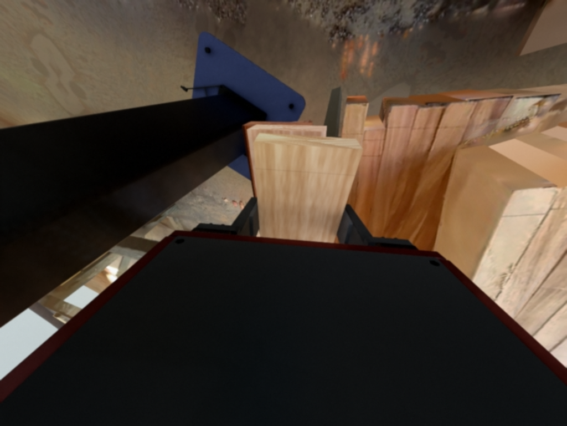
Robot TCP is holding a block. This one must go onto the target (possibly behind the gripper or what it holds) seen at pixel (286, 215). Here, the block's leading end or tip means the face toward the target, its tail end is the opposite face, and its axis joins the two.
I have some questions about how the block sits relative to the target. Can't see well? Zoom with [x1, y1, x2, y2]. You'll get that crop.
[110, 0, 460, 350]
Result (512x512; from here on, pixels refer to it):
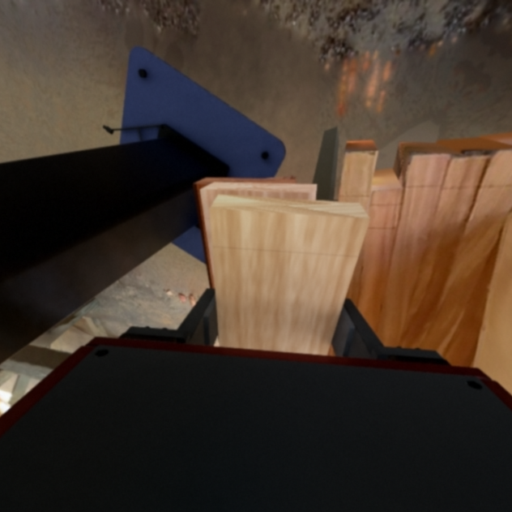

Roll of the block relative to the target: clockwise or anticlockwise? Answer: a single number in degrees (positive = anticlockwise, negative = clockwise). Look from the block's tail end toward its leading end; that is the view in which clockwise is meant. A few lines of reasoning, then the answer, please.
Across its leading end, its midline runs from x=224, y=329 to x=321, y=337
Matched to the target, that would run from x=225, y=332 to x=322, y=334
So it's rolled about 5° clockwise
Answer: -5

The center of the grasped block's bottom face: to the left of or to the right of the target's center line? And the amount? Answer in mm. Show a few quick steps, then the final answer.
Leading end at x=272, y=333, target at x=257, y=315
Gap along the axis ≈ 22.0 mm
Pushed straight on, it lands at x=279, y=316
Its miss has a component of 20.1 px to the right
Scale that way ≈ 1.2 px/mm
Offset = 20.1 / 1.2 = 16.8 mm
Answer: Right, 16.8 mm

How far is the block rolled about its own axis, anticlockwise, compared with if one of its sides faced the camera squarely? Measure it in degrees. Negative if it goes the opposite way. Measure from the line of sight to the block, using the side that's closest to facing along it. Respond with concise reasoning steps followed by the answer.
Across its leading end, its midline runs from x=224, y=329 to x=321, y=337
Square to the camera, that would run from x=224, y=331 to x=322, y=335
So it's rolled about 3° clockwise
Answer: -3

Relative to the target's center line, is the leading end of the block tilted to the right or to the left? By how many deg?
Left, 13 deg

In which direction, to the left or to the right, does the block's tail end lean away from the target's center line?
Right

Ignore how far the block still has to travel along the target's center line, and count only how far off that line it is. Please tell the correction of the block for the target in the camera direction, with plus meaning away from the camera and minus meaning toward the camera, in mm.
+9.2 mm

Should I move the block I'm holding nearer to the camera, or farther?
I should move it farther.

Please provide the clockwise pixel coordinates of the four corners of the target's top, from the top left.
x=199, y=188, x=312, y=192, x=295, y=397, x=228, y=381

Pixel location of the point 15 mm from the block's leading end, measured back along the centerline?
x=272, y=348

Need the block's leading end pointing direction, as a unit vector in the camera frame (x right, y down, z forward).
[0.08, -0.64, 0.77]
